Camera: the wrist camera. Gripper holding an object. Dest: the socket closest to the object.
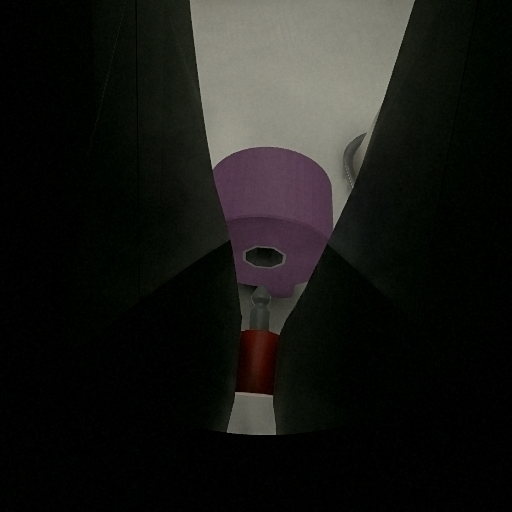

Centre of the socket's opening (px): [264, 257]
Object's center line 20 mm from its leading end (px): [256, 351]
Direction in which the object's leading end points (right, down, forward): [0.08, -0.90, 0.43]
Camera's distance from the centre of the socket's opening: 11.8 cm
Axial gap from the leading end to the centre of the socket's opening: 13 mm
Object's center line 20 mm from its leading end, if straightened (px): [257, 350]
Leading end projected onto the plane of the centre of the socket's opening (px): [264, 251]
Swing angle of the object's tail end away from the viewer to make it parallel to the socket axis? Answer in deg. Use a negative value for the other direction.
-5
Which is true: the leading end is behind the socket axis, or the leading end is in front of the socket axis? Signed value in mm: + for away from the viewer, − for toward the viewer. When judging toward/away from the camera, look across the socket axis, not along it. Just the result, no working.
-4
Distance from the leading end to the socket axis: 4 mm
